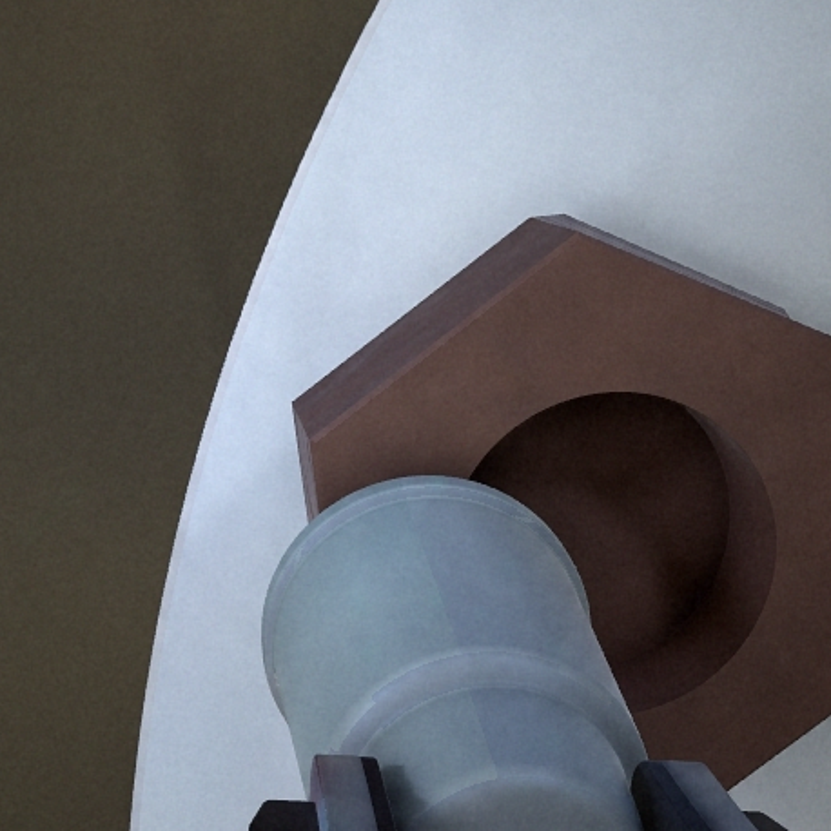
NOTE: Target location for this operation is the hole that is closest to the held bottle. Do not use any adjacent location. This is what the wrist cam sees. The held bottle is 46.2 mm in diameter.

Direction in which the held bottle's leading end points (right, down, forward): [-0.02, -0.24, 0.97]
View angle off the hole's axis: 23°
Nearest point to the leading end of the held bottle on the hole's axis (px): [615, 561]
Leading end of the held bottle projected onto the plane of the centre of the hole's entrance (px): [419, 623]
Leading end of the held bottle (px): [422, 628]
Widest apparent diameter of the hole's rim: 339 px
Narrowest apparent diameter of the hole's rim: 315 px
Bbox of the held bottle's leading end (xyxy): [261, 474, 582, 774]
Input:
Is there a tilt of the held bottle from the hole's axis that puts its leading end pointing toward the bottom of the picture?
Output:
No
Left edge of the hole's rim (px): [444, 559]
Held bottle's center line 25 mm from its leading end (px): [448, 704]
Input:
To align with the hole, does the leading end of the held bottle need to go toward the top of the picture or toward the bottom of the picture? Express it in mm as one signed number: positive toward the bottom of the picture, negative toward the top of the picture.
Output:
-9.5
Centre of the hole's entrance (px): [611, 557]
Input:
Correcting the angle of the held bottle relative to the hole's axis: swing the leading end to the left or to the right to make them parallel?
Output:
Left
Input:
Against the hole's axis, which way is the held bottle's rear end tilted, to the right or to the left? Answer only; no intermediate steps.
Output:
Left
